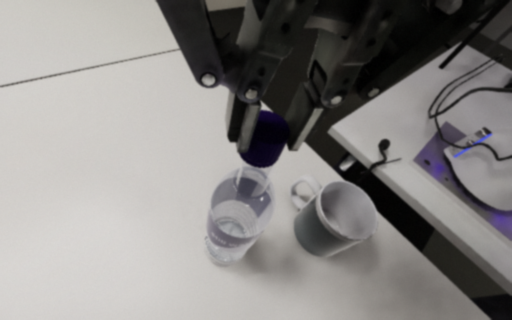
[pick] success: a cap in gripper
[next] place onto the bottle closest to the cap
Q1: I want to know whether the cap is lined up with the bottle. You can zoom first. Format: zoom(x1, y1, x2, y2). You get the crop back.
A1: zoom(170, 120, 310, 260)
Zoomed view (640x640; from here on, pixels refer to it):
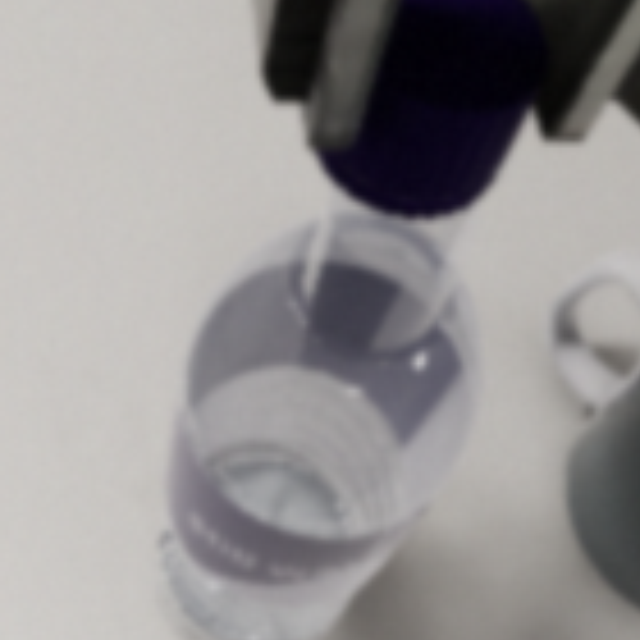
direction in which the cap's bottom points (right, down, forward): [-0.23, 0.58, 0.79]
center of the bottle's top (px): x=374, y=281
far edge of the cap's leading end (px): x=431, y=75
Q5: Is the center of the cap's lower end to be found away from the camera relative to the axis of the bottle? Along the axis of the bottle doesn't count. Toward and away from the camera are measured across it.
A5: yes
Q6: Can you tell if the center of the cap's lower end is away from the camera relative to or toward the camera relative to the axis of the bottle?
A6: away
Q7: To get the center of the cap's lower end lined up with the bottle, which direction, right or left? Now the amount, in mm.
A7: right, 4.2 mm
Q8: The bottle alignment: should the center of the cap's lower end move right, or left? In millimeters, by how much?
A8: right, 4.2 mm
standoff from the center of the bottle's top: 34.4 mm
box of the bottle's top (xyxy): [287, 207, 458, 362]
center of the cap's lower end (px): x=404, y=140
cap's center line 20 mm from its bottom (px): x=438, y=52
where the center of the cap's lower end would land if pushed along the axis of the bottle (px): x=360, y=255
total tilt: 1°
